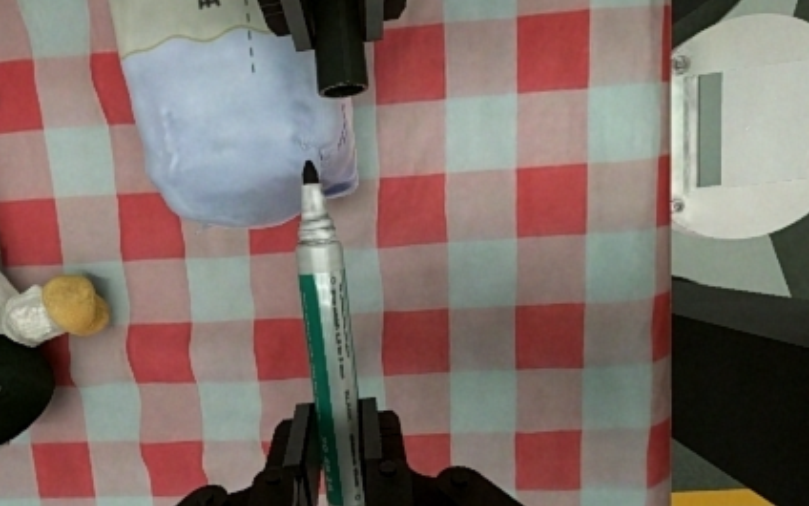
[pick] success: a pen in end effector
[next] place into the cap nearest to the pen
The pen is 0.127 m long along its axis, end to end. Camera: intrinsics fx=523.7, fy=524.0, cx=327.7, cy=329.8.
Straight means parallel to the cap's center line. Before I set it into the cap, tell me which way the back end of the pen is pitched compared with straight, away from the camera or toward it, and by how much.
Away from the camera by 2.2°

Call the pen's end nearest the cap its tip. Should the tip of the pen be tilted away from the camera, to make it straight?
Yes

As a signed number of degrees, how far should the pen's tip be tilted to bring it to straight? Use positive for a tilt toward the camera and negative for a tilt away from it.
-2.2°

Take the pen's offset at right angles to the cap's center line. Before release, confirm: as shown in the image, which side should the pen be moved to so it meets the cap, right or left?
Right

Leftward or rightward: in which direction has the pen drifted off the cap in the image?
Leftward

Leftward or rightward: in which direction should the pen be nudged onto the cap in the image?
Rightward
